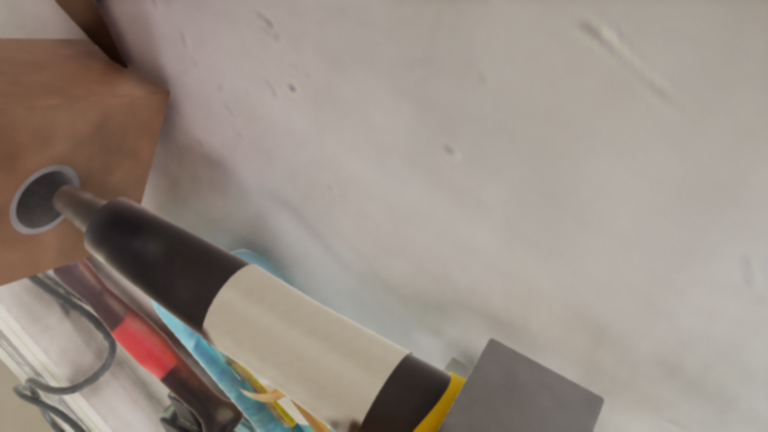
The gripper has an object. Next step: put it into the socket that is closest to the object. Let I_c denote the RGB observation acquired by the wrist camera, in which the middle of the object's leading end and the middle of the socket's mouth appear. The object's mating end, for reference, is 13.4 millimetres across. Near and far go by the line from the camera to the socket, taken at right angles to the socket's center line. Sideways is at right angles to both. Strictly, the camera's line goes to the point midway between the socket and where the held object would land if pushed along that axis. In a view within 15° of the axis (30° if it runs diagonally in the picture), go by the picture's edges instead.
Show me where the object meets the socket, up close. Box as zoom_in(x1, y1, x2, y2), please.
zoom_in(0, 50, 290, 340)
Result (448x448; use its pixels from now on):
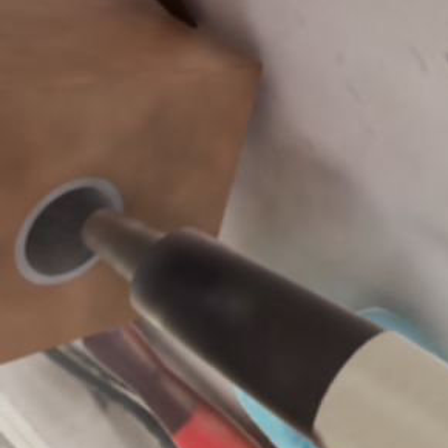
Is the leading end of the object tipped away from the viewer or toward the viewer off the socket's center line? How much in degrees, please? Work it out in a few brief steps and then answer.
Leading end at (99, 227)
50 mm back along its center line: (391, 411)
If it were straight, that would be at (378, 425)
The difference has a component of 2.9 px away from the viewer
At about 3.04 px/mm, that's 2.9 / 3.04 = 1.0 mm
Its tail end leans asin(1.0 / 50) = 1° that way, so its leading end points toward the viewer
So: 1° toward
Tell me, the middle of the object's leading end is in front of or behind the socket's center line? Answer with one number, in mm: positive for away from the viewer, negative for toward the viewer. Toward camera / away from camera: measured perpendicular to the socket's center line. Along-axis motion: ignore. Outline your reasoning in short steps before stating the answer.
Leading end at (99, 227), socket at (71, 231)
Gap along the axis ≈ 4.8 mm
Pushed straight in, it lands at (75, 210)
Its miss has a component of 11.1 px toward the viewer
Scale that way ≈ 4.97 px/mm
Offset = 11.1 / 4.97 = 2.2 mm
So: -2.2
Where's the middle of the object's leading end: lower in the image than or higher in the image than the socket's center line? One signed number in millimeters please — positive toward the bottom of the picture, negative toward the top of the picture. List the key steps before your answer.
Leading end at (99, 227), socket at (71, 231)
Gap along the axis ≈ 4.8 mm
Pushed straight in, it lands at (75, 210)
Its miss has a component of 20.1 px toward the top of the picture
Scale that way ≈ 7.52 px/mm
Offset = 20.1 / 7.52 = 2.7 mm
So: -2.7
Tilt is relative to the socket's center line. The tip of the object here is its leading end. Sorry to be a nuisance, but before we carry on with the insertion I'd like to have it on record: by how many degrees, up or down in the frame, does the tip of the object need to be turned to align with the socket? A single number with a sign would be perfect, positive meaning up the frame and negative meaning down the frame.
+3°
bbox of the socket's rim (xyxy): [24, 186, 114, 275]
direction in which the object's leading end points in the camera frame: [-0.84, -0.46, 0.27]
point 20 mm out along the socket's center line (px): (172, 304)
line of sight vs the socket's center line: 51°
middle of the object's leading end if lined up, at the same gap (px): (94, 248)
